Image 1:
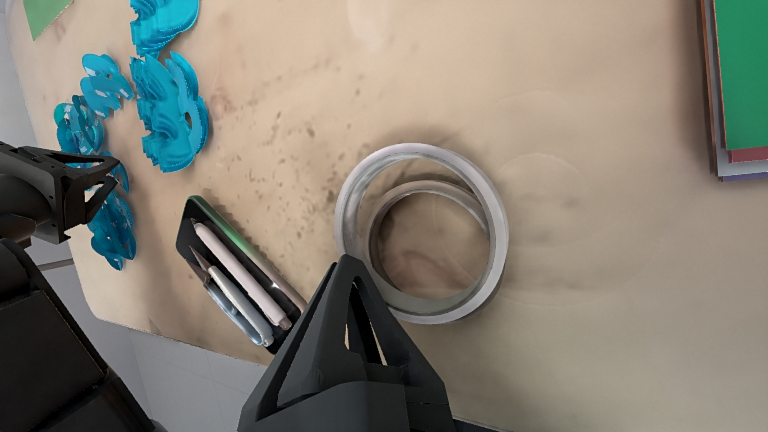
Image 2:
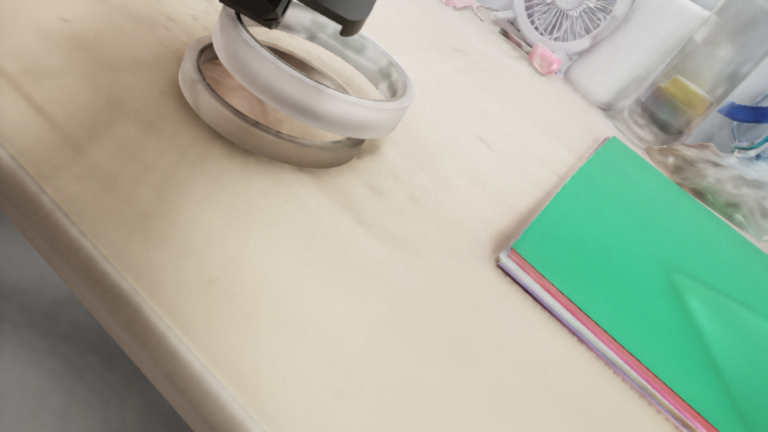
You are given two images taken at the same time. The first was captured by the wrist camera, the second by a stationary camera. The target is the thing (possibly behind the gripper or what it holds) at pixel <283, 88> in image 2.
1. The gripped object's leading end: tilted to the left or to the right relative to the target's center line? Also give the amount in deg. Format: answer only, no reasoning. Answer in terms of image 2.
0°
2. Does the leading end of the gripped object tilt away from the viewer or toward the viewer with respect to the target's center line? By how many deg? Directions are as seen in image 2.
toward, 1°
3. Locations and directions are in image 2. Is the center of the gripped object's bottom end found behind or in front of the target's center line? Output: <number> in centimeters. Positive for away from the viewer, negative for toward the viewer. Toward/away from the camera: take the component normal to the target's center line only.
1.29
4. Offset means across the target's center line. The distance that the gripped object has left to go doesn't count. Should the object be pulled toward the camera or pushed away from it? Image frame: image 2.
pulled
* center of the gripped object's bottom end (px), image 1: (417, 230)
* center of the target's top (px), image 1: (423, 254)
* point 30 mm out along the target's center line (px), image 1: (403, 272)
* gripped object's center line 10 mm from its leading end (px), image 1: (410, 234)
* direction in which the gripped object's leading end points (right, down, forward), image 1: [0.48, -0.15, 0.87]
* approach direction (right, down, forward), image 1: [0.47, -0.16, 0.87]
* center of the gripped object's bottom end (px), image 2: (311, 75)
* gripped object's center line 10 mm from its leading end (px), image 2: (320, 57)
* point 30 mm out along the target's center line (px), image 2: (309, 29)
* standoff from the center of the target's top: 0.58 cm
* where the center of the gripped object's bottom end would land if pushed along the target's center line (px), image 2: (306, 86)
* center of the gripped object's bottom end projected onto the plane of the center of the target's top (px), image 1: (421, 228)
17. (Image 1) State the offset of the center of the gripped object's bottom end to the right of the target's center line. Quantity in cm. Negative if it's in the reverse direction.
-0.22
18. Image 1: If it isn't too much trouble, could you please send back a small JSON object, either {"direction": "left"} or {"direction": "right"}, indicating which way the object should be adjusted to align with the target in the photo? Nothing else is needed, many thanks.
{"direction": "right"}
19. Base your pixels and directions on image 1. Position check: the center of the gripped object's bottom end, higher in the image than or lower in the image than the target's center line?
higher
